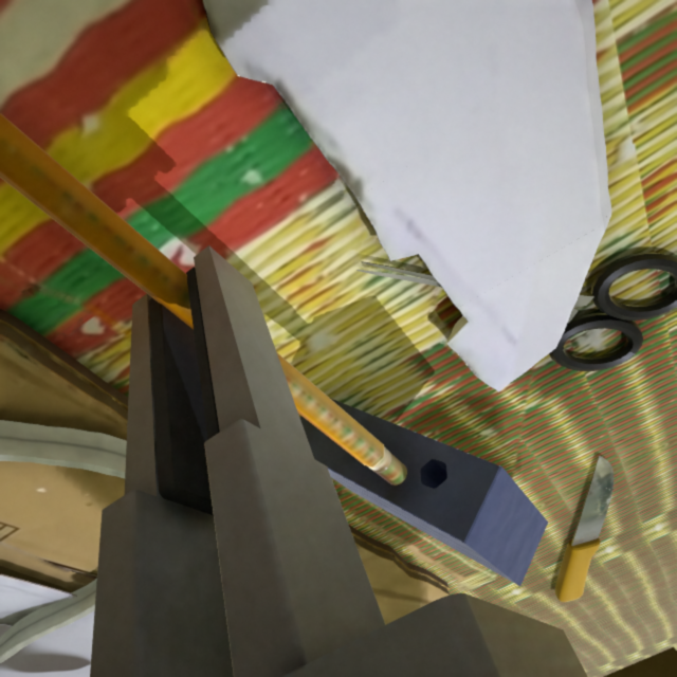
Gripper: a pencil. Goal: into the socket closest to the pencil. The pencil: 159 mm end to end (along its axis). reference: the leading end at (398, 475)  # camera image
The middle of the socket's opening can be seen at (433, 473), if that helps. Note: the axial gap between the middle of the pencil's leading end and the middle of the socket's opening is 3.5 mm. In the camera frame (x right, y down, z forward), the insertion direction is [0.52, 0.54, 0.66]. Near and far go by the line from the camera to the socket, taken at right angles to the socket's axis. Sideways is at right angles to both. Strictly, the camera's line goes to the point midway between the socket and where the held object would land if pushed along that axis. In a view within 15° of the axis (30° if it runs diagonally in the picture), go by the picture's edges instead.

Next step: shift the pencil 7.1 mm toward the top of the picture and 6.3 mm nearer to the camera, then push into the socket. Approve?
Not yet. Swing the pencil's rear end 6 degrees nearer to the camera, pivoting on its leading end. Then make that move, and push it straight in.

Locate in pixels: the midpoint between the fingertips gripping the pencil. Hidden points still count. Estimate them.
(193, 296)

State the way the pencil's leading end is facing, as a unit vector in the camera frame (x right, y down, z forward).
[0.58, 0.57, 0.58]

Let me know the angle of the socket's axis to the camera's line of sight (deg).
32 degrees

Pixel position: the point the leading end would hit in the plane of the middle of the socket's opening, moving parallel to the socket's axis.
(404, 479)

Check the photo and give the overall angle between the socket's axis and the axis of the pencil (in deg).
6 degrees
